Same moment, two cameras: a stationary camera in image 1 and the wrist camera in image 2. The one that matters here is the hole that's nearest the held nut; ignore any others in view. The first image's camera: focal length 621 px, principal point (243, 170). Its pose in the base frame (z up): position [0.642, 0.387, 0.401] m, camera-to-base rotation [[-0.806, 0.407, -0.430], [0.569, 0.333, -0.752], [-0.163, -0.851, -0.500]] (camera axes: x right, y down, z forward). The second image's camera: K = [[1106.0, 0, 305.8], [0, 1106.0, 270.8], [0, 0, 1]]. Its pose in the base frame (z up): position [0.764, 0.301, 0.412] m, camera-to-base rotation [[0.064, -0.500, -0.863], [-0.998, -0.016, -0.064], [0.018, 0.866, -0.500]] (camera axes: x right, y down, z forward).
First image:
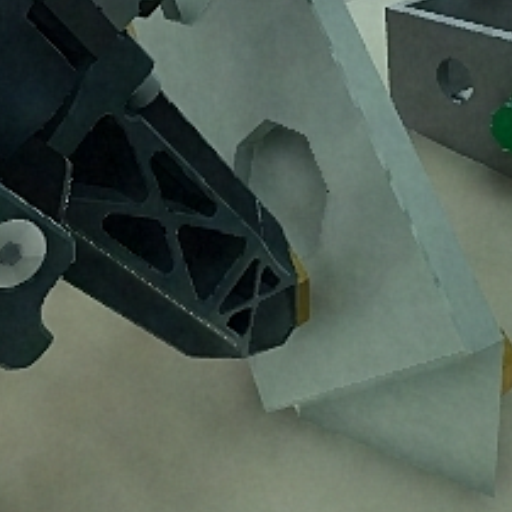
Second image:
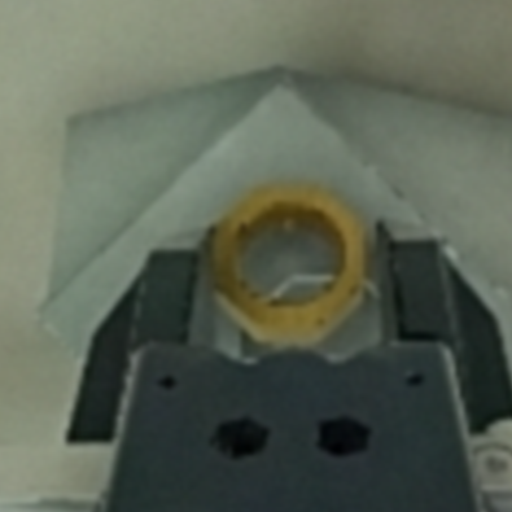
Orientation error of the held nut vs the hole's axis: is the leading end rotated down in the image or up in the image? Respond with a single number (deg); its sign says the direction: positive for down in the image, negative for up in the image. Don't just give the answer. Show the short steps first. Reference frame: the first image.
Leading end at (268, 271)
10 mm back along its center line: (234, 290)
If it were straight, that would be at (234, 280)
The difference has a component of 10.2 px down in the image
At about 4.57 px/mm, that's 10.2 / 4.57 = 2.2 mm
Its back end leans asin(2.2 / 10) = 13° that way, so its leading end points up in the image
Answer: -13

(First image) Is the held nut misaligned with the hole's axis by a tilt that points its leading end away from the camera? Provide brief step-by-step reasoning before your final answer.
Leading end at (268, 271)
10 mm back along its center line: (234, 290)
If it were straight, that would be at (234, 280)
The difference has a component of 2.5 px away from the camera
At about 2.62 px/mm, that's 2.5 / 2.62 = 1.0 mm
Its back end leans asin(1.0 / 10) = 6° that way, so its leading end points towards the camera
Answer: No
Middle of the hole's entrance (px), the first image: (274, 193)
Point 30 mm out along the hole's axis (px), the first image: (164, 209)
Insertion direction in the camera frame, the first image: [0.78, -0.09, 0.62]
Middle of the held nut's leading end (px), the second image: (289, 274)
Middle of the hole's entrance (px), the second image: (328, 362)
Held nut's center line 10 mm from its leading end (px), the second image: (288, 253)
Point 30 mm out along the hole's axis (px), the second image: (335, 349)
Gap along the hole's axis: 4.7 mm
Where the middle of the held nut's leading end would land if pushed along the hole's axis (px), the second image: (289, 278)
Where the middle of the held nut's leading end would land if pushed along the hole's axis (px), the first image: (283, 268)
